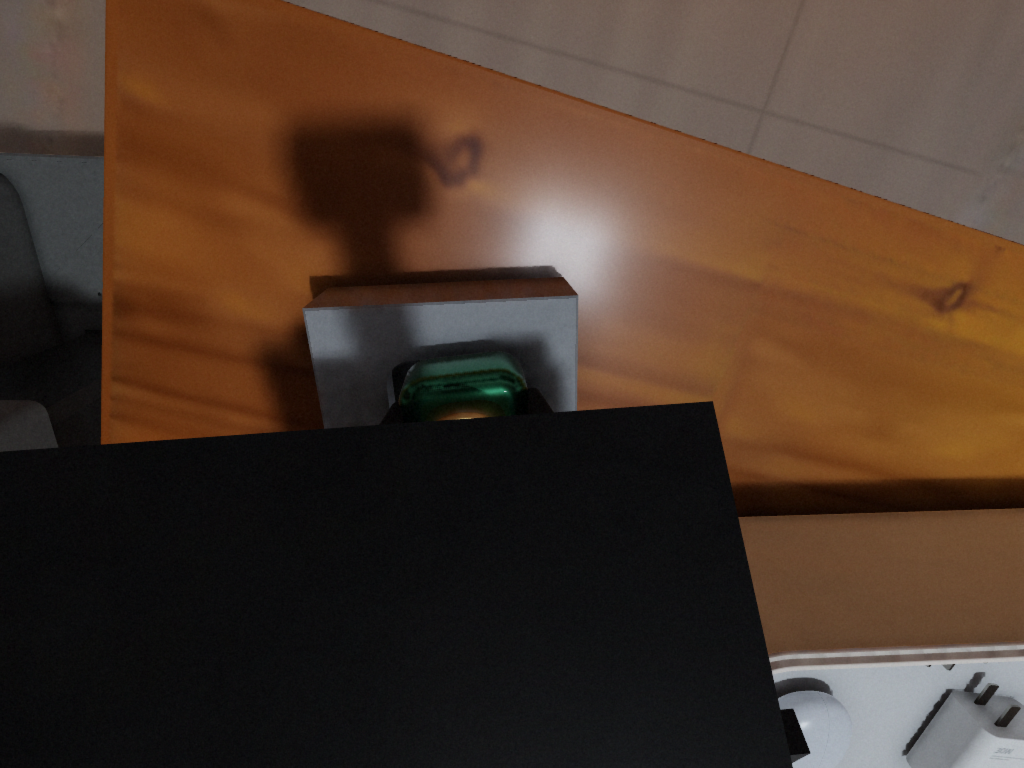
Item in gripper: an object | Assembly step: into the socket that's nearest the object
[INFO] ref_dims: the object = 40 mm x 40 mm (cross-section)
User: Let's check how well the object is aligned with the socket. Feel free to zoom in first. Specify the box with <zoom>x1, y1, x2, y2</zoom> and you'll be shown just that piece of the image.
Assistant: <zoom>350, 250, 600, 500</zoom>
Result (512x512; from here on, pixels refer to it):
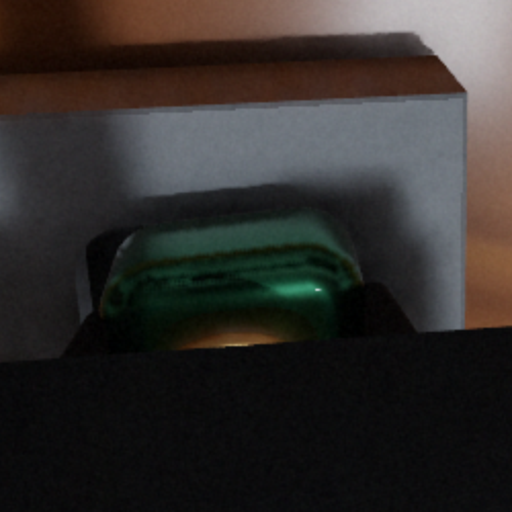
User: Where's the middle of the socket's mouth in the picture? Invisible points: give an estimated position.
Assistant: (203, 336)
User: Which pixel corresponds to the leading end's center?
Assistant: (243, 320)
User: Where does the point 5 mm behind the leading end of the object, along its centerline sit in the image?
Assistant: (243, 333)
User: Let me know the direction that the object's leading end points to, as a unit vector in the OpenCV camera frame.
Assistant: [-0.07, -0.37, 0.93]
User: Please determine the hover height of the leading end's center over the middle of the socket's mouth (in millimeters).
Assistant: 2.3 mm
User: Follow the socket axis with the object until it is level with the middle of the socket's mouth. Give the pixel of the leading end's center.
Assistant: (243, 315)
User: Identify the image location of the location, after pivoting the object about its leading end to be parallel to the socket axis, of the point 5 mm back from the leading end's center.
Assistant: (243, 333)
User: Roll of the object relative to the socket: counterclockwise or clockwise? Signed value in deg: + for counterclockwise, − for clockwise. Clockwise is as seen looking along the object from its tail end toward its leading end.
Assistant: 4
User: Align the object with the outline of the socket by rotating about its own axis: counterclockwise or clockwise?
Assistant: clockwise
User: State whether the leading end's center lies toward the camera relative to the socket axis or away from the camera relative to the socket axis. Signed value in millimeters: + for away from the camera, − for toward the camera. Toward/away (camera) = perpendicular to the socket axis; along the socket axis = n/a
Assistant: -4.5
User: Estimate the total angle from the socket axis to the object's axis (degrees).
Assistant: 0°
